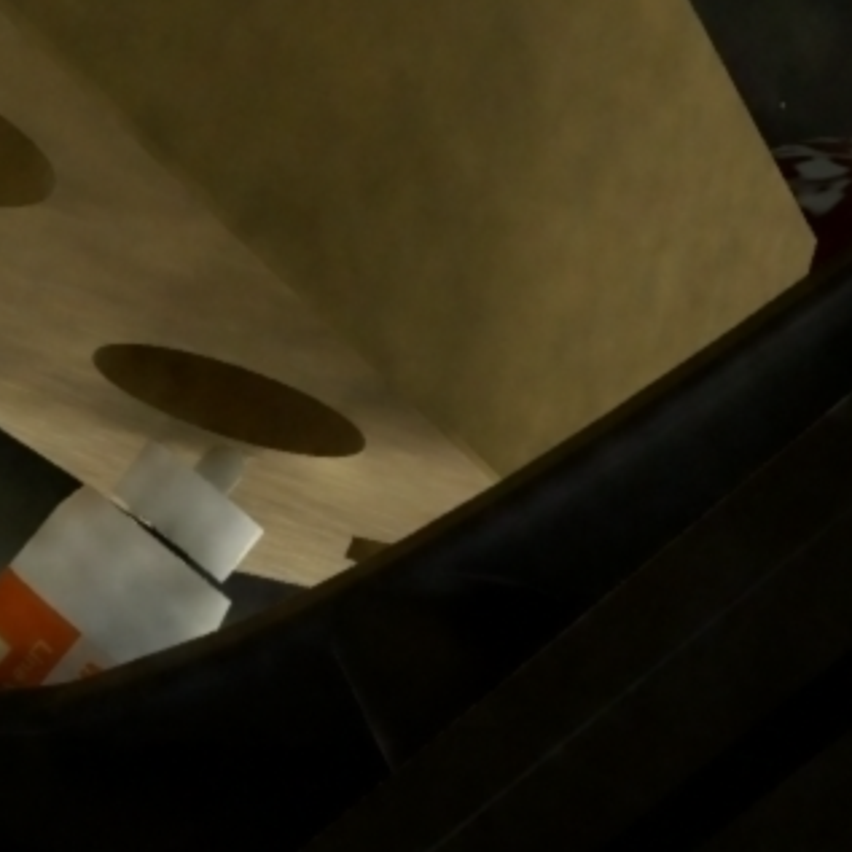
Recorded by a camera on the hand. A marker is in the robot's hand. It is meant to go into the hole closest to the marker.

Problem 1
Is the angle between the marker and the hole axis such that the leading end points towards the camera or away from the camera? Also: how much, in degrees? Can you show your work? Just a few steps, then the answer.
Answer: If it were straight, the marker would be seen about 77° from end-on
It's seen about 86° from end-on
Its back end leans 86 - 77 = 9° away from the camera, so its leading end points towards the camera
Final answer: towards, 9 degrees

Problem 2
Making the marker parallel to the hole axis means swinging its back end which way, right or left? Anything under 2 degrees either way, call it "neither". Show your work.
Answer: Leading end at [237, 447]
20 mm back along its center line: [86, 630]
If it were straight, that would be at [162, 671]
The difference has a component of 85.7 px left
At about 12.02 px/mm, that's 85.7 / 12.02 = 7.1 mm
Its back end leans asin(7.1 / 20) = 21° that way, so its leading end points right
Final answer: right

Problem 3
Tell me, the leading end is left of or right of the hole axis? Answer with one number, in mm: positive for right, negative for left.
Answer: +2.0

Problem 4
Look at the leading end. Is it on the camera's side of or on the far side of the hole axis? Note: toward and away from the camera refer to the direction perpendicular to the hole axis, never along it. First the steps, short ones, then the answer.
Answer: Leading end at [237, 447], hole at [227, 402]
Gap along the axis ≈ 0.8 mm
Pushed straight in, it lands at [240, 439]
Its miss has a component of 30.6 px away from the camera
Scale that way ≈ 2.91 px/mm
Offset = 30.6 / 2.91 = 10.5 mm
Final answer: far side
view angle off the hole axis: 76 degrees
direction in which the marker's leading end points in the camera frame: [0.64, -0.77, 0.03]
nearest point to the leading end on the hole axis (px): [224, 411]
